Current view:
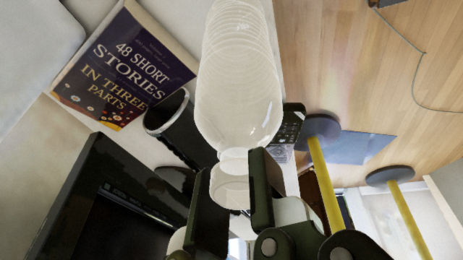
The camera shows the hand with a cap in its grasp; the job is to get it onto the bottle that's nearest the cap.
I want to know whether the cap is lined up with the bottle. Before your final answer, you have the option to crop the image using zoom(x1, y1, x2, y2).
zoom(170, 110, 290, 230)
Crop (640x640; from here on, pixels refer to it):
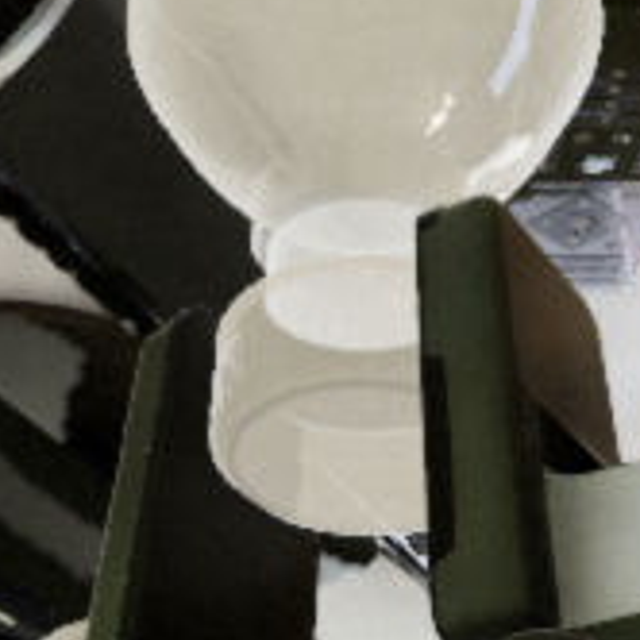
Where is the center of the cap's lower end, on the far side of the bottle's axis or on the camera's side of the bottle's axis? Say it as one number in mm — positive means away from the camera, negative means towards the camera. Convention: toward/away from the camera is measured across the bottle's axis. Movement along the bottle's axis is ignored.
-14.2
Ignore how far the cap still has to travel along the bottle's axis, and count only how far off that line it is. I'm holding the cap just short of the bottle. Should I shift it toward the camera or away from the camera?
I should shift it away from the camera.
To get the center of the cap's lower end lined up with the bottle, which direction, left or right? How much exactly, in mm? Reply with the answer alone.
Left, 0.2 mm
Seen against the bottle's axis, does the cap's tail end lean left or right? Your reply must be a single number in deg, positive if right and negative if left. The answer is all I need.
-1
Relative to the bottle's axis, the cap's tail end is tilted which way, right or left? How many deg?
Left, 1°
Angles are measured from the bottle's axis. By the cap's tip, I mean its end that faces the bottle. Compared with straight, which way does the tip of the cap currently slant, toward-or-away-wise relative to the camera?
Away from the camera
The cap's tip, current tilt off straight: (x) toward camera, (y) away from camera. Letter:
y
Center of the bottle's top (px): (364, 304)
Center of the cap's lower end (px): (367, 352)
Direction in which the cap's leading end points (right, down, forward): [0.04, -0.66, 0.75]
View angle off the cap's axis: 53°
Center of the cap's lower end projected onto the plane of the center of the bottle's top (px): (365, 233)
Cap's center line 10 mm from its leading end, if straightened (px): (368, 457)
